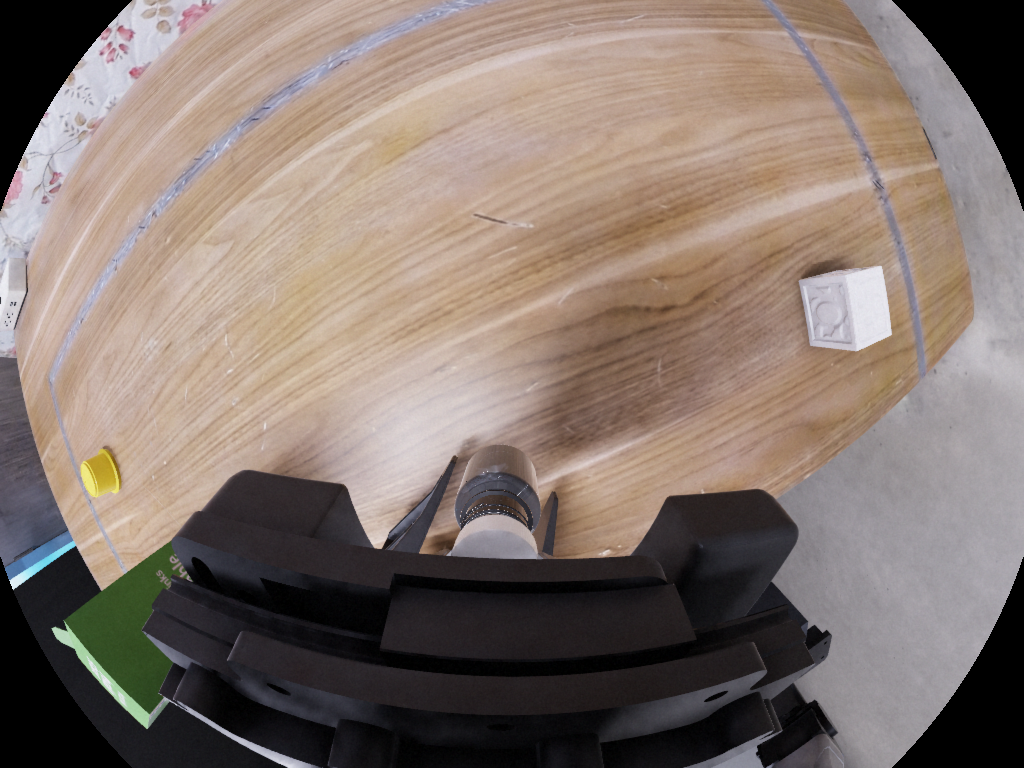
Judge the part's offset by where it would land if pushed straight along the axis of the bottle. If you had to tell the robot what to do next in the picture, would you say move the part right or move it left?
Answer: I'd say move it left.

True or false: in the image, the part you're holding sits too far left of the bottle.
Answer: False

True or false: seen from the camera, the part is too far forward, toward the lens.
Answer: False

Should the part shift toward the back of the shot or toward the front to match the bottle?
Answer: Toward the front

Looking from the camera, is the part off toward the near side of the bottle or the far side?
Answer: Far side

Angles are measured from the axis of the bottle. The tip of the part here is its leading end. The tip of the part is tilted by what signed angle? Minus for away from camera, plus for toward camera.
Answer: -11°

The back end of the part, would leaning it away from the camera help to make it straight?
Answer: Yes

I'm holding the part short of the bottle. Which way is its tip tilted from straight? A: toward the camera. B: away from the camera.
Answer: B
